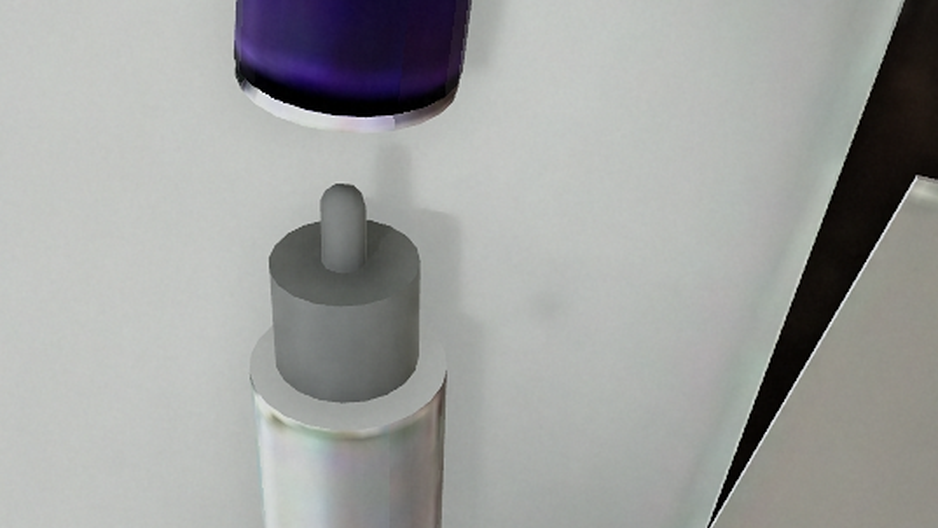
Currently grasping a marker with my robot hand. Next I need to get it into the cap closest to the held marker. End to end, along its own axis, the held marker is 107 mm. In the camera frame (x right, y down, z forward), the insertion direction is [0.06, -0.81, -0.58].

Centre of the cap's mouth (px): [346, 73]
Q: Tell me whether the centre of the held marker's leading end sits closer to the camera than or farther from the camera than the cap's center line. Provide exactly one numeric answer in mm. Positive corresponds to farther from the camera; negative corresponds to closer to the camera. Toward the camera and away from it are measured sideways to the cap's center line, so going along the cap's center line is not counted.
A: -1.8
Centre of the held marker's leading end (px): [342, 186]
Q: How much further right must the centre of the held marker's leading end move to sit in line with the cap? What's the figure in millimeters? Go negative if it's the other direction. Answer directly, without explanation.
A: -0.3
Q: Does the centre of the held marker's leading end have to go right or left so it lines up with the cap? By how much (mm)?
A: Left, 0.3 mm
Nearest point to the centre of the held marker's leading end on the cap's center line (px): [337, 169]
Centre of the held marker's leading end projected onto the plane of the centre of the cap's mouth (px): [351, 89]
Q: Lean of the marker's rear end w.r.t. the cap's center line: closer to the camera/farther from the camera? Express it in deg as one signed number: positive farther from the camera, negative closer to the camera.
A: -2
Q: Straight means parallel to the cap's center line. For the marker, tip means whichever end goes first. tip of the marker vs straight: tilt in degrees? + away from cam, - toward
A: +2°
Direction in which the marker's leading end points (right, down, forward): [-0.04, -0.84, -0.54]
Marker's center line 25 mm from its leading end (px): [350, 489]
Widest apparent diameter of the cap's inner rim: 186 px
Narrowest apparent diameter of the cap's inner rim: 91 px
